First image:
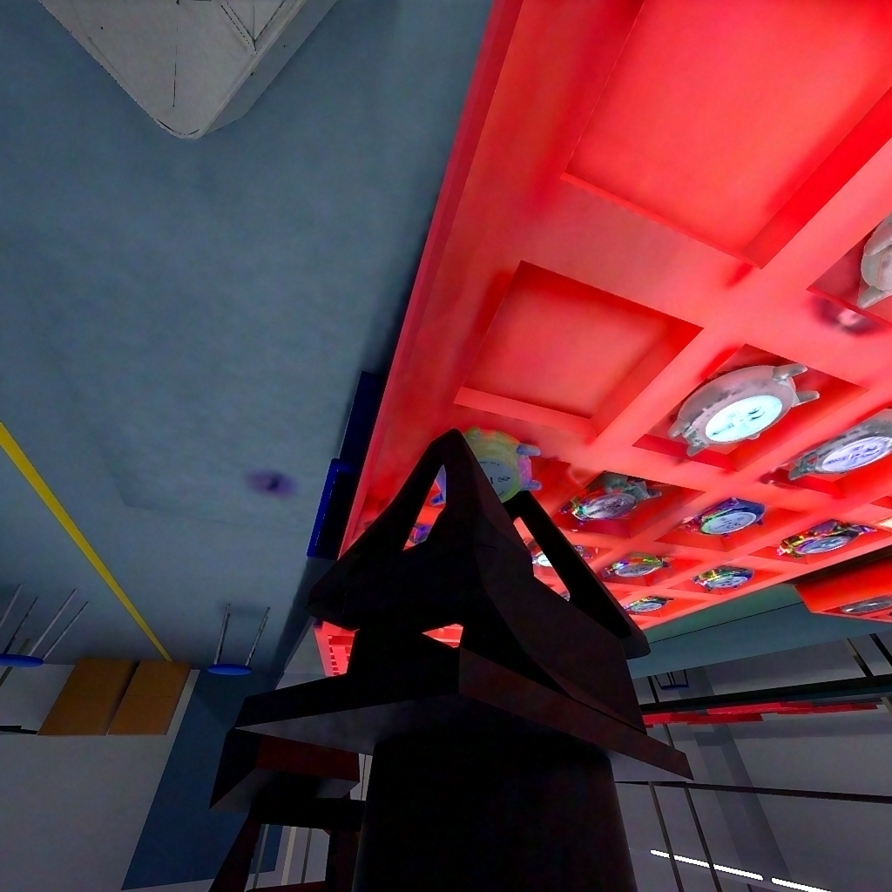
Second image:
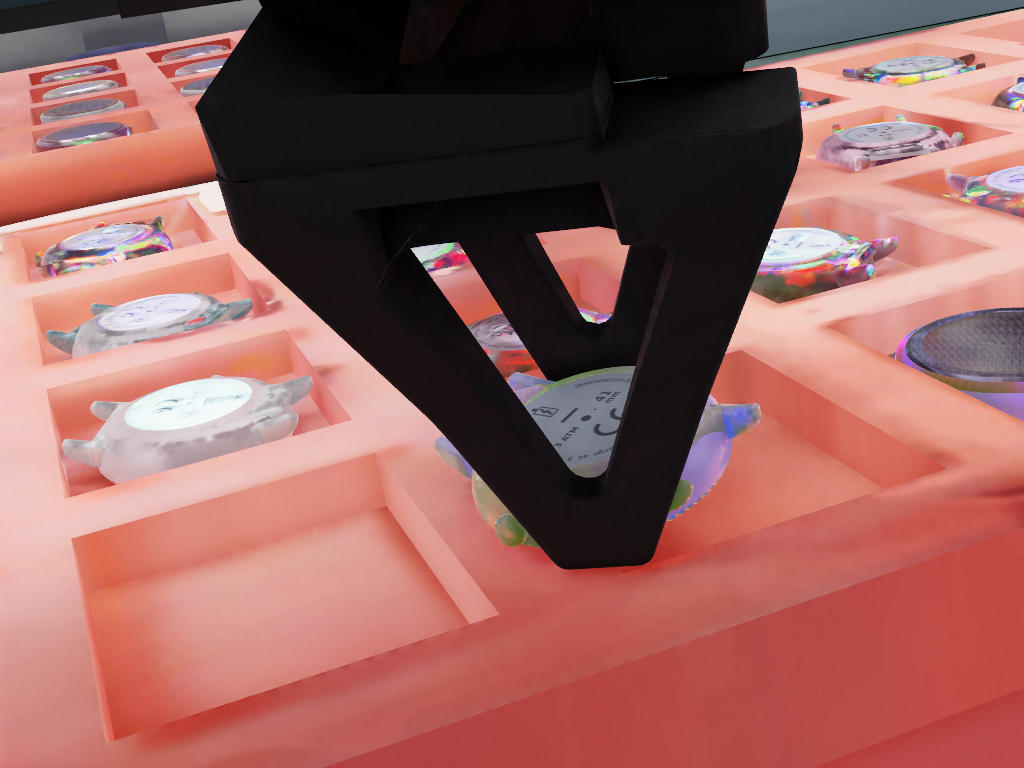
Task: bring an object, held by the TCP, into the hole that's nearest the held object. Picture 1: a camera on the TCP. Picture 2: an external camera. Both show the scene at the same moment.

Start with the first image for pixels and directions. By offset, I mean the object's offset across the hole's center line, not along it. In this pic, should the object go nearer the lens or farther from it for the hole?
Farther
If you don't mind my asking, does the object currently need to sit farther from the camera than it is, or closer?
farther
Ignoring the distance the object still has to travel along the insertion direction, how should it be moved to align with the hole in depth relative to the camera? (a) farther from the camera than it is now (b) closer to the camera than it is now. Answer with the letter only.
a
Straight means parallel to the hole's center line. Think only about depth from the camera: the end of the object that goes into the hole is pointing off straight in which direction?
Away from the camera
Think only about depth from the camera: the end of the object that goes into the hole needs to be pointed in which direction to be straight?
Toward the camera
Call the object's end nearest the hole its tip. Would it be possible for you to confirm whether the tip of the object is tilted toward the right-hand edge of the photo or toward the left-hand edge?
It is tilted toward the left-hand edge.
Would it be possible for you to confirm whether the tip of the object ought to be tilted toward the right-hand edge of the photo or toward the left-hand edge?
It ought to be tilted toward the right-hand edge.
